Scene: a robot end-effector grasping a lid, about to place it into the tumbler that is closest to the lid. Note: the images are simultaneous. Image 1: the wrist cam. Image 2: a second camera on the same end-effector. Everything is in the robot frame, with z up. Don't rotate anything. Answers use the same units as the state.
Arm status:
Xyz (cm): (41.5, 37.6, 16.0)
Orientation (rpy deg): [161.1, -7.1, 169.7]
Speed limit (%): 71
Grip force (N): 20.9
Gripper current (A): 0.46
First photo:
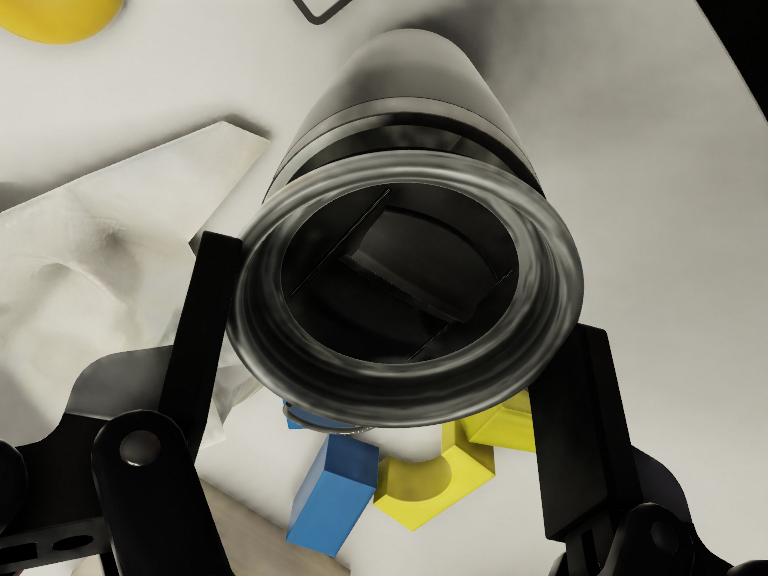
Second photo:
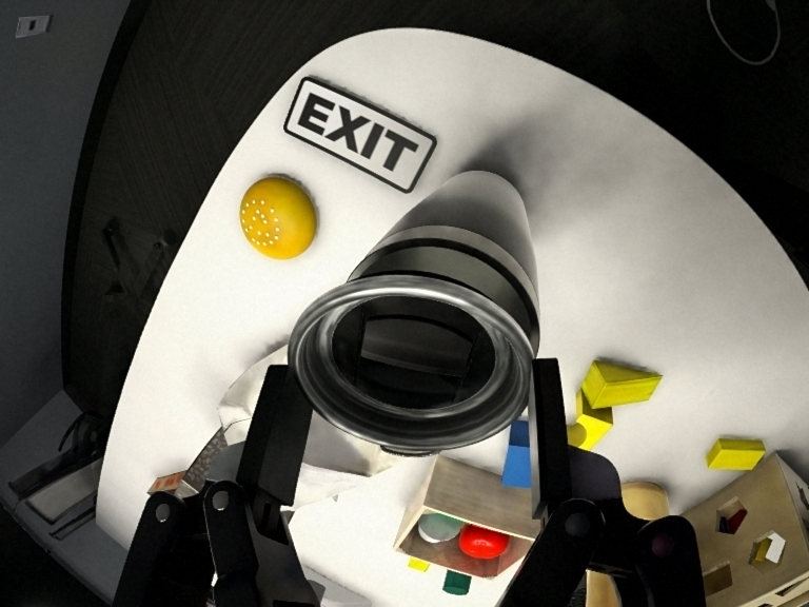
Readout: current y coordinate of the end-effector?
37.6

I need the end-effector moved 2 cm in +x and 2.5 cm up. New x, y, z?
(43.5, 37.6, 18.5)

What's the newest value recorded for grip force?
20.9 N

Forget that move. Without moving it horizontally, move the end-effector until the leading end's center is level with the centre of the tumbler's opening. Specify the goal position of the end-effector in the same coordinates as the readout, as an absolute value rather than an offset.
(41.5, 37.6, 14.2)
